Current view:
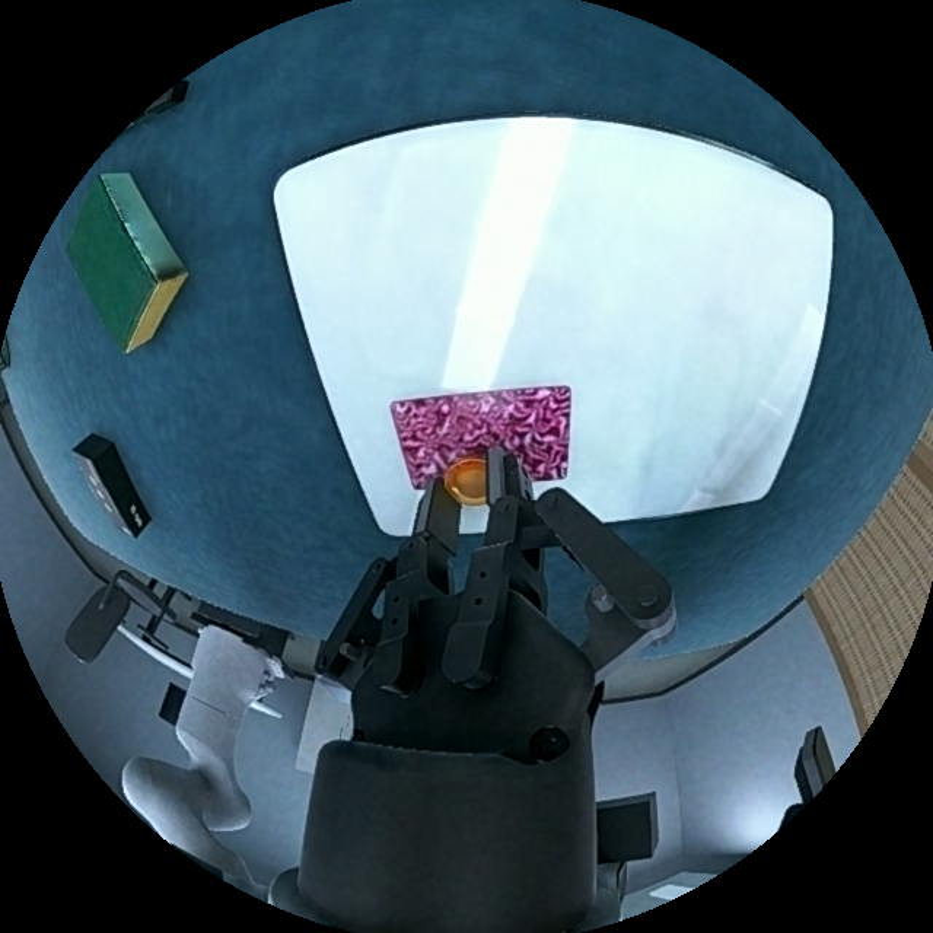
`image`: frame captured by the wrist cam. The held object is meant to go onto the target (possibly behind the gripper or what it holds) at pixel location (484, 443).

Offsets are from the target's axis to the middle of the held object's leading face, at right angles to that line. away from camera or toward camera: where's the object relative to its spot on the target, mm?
away from camera, 14.2 mm
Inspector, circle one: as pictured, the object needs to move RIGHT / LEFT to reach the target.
Right
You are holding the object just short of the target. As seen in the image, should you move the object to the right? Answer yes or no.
Yes
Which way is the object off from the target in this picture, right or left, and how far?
Left, 4.5 mm
